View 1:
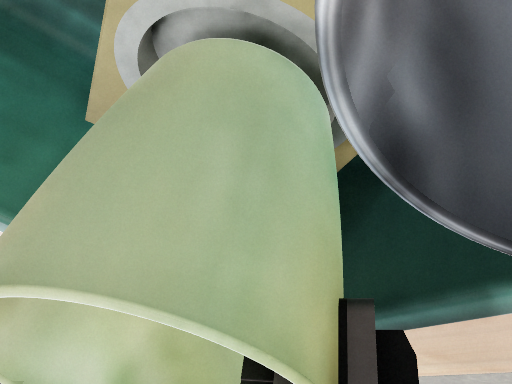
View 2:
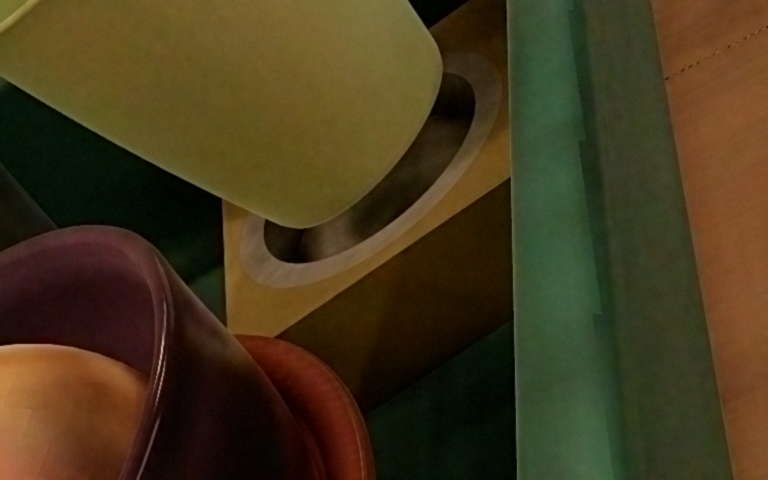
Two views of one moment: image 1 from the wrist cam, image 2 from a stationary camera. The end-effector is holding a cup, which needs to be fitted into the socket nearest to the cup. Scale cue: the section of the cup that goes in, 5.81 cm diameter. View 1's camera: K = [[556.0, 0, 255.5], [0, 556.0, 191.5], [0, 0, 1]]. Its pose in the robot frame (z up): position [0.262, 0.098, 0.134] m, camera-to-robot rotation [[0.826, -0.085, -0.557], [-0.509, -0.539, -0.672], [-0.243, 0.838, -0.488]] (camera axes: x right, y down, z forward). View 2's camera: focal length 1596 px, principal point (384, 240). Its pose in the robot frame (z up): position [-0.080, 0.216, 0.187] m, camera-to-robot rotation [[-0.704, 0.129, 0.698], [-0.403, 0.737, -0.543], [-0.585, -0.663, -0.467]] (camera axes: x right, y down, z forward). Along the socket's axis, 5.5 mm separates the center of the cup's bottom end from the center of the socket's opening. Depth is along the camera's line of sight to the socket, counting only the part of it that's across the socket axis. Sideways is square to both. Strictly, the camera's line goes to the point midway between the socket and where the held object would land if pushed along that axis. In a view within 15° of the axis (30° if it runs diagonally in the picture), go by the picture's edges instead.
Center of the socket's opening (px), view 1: (235, 89)
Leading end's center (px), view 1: (237, 112)
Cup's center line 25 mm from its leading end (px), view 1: (215, 178)
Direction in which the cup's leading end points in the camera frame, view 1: [0.21, -0.76, 0.61]
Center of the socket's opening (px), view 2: (366, 164)
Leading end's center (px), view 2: (359, 135)
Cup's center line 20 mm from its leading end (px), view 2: (296, 81)
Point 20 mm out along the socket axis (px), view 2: (312, 102)
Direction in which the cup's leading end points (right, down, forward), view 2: [0.69, 0.57, 0.45]
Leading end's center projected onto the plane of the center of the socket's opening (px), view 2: (374, 152)
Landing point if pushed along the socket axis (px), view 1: (242, 98)
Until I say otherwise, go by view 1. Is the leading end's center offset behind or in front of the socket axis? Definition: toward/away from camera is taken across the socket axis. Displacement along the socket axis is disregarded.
Behind
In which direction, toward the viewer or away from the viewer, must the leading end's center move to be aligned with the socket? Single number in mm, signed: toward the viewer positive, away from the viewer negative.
2.8
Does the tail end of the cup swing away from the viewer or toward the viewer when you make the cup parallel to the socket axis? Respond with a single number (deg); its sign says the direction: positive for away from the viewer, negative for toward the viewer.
8
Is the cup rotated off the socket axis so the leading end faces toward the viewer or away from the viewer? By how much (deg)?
8 degrees away
